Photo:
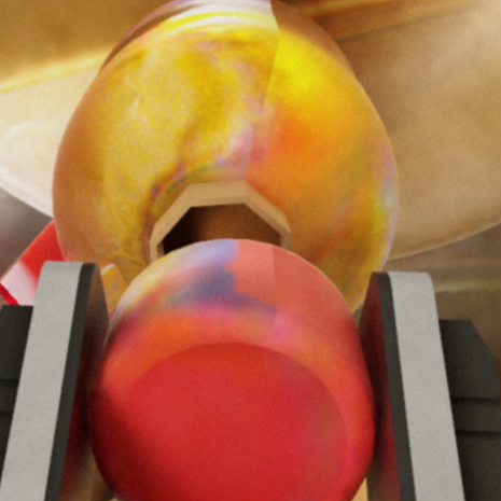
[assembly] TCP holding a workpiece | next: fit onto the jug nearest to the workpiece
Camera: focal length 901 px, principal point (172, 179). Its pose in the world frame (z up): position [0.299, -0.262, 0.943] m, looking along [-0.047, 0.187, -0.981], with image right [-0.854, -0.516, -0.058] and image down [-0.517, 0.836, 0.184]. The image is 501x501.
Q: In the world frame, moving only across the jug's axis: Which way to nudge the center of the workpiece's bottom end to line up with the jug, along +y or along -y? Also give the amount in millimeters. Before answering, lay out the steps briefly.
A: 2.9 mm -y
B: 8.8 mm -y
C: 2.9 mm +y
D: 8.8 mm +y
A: Move right ≈ -1.6 mm, along [-0.85, -0.53, 0.00]
Move to the far side ≈ 2.4 mm, along [-0.53, 0.85, 0.00]
y: -1.6 × -0.53 + 2.4 × 0.85 = 2.9 mm
=> C

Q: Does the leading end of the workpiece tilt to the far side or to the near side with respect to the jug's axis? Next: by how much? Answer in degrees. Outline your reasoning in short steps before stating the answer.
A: Leading end at (232, 350)
20 mm back along its center line: (230, 434)
If it were straight, that would be at (233, 411)
The difference has a component of 23.3 px to the far side
At about 7.67 px/mm, that's 23.3 / 7.67 = 3.0 mm
Its rear end leans asin(3.0 / 20) = 9° that way, so its leading end points to the near side
=> near side, 9°

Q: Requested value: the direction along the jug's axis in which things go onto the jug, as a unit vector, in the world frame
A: [0.00, 0.00, -1.00]

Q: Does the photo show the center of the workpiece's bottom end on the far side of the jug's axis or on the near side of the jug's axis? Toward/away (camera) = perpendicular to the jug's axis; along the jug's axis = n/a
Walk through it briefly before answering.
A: Leading end at (232, 350), jug at (222, 267)
Gap along the axis ≈ 50.8 mm
Pushed straight on, it lands at (230, 255)
Its miss has a component of 11.5 px to the near side
Scale that way ≈ 4.86 px/mm
Offset = 11.5 / 4.86 = 2.4 mm
=> near side

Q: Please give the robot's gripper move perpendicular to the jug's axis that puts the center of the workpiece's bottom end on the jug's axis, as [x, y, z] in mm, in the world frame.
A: [0.1, 2.8, 0.0]

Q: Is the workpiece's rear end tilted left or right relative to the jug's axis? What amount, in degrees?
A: left, 1°
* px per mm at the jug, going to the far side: 4.8
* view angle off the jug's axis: 16°
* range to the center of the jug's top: 18.0 cm
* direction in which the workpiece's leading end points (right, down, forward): [0.07, -0.33, 0.94]
